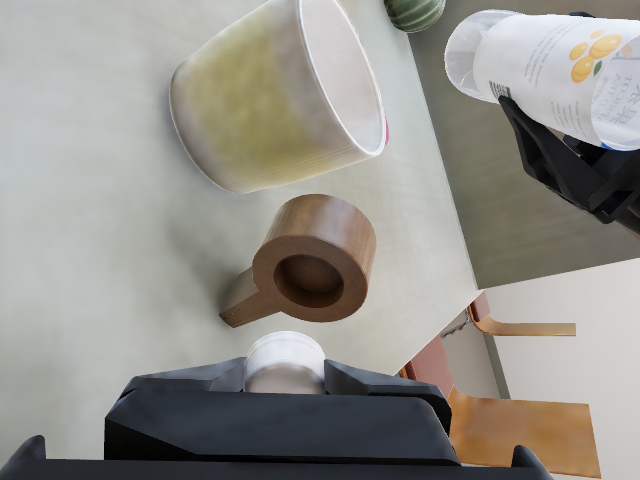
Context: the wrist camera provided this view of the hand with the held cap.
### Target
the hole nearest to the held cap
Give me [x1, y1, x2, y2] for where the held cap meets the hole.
[140, 180, 390, 430]
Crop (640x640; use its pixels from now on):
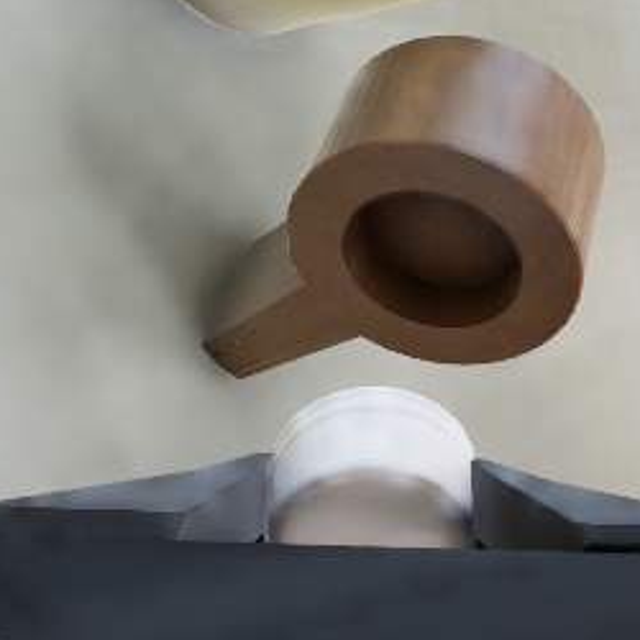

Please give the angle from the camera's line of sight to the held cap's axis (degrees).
40°

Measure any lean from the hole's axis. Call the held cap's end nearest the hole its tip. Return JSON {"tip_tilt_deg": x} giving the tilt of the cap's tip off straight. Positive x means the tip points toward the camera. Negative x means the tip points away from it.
{"tip_tilt_deg": -17}

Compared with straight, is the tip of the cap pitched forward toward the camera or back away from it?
The tip is pitched back away from the camera.

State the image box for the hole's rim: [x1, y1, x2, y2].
[341, 190, 522, 327]

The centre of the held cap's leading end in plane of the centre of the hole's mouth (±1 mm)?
no

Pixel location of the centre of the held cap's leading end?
(373,468)

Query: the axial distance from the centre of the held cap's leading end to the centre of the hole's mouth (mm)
36.9 mm

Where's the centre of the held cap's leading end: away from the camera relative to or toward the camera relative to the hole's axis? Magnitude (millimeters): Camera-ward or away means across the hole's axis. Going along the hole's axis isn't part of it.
away, 9.3 mm

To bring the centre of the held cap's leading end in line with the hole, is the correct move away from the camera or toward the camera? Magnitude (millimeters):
toward, 9.3 mm

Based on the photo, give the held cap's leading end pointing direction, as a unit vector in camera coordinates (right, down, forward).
[-0.05, -0.43, 0.90]

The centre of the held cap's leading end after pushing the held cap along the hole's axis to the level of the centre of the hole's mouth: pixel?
(429,300)

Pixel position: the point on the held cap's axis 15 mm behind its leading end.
(371,537)

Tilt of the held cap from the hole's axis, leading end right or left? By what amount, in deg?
left, 11°

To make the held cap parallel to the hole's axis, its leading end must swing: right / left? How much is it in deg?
right, 11°

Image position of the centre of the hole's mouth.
(431,262)
